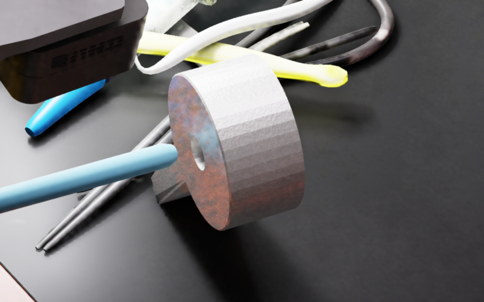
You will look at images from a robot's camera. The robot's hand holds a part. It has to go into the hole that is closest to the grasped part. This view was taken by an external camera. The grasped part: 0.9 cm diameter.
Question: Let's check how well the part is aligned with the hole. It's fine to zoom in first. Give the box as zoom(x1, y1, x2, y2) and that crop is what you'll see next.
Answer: zoom(70, 70, 230, 230)
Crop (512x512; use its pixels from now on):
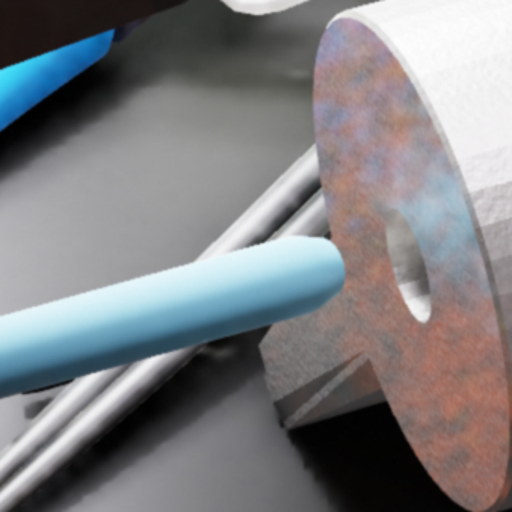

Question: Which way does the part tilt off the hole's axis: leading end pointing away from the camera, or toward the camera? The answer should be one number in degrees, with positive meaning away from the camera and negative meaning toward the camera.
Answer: 21

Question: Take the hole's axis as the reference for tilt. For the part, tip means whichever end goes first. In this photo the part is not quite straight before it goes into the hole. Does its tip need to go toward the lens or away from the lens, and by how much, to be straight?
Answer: Toward the lens, 21°

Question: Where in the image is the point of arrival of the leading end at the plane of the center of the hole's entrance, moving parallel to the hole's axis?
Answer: (385, 250)

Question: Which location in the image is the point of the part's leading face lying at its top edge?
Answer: (317, 234)

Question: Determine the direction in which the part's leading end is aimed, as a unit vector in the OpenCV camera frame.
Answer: [0.75, -0.21, 0.62]

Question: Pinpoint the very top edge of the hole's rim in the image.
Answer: (391, 208)

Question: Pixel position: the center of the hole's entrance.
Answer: (408, 265)

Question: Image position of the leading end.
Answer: (326, 267)

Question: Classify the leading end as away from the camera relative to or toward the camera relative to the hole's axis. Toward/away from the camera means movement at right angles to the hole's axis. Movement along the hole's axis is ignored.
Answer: away

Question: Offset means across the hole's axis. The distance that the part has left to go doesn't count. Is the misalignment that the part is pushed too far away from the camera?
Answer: Yes

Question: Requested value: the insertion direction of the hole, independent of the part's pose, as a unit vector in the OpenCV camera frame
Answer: [0.92, -0.27, 0.30]

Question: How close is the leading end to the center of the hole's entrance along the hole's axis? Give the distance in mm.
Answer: 7.3 mm

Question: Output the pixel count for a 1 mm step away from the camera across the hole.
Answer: 2.4

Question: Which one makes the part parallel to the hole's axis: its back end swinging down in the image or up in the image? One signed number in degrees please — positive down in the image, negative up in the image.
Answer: 0

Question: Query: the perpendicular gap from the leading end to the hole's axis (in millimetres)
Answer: 7.8 mm
